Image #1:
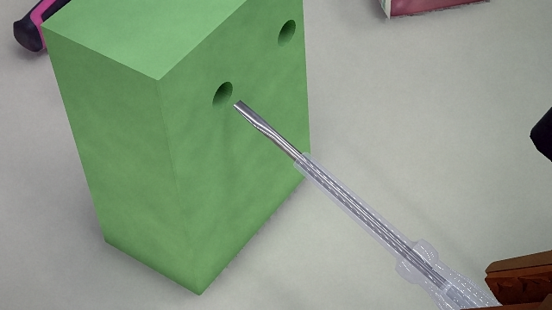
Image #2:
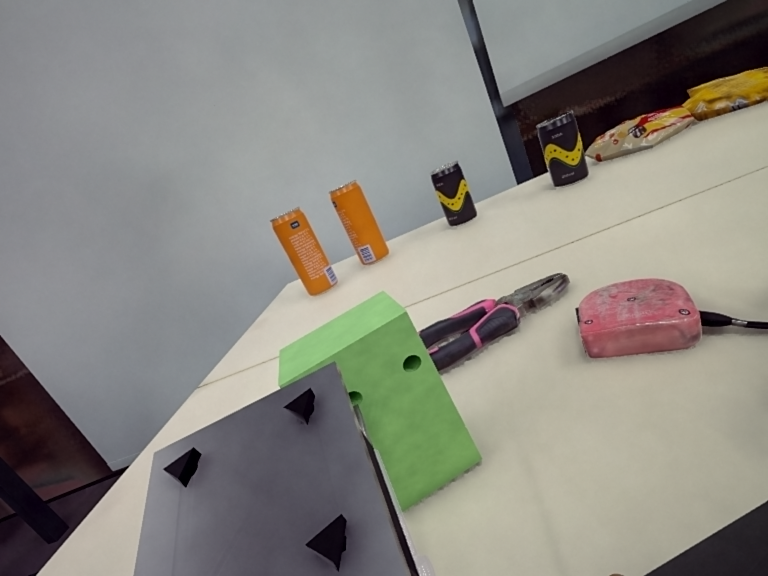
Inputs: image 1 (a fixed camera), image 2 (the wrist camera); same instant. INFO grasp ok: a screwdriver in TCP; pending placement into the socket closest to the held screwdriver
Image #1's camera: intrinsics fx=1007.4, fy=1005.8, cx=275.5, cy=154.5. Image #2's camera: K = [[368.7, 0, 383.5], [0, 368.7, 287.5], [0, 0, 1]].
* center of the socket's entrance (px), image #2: [352, 400]
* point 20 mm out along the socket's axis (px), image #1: [283, 124]
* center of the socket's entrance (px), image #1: [222, 96]
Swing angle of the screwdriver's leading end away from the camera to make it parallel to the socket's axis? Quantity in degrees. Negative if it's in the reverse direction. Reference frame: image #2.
22
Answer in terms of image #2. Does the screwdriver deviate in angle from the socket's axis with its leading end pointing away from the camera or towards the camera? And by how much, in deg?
towards, 22°
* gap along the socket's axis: 5 mm
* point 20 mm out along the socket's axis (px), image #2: [361, 425]
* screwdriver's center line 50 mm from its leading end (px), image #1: [378, 227]
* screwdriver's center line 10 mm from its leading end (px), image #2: [361, 425]
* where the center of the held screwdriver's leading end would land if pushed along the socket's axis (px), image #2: [352, 400]
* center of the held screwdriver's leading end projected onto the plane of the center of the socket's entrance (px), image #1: [222, 96]
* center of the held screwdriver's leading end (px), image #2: [354, 405]
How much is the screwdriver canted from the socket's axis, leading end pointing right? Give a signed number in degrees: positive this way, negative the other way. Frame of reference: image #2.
0
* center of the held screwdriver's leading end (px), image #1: [236, 103]
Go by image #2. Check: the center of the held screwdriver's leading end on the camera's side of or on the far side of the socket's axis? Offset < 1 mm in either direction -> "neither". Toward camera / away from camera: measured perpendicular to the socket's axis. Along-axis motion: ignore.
neither
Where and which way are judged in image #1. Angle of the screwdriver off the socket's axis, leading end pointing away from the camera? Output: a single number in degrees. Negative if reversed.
-15
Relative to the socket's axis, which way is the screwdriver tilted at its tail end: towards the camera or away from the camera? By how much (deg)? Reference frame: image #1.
away, 15°
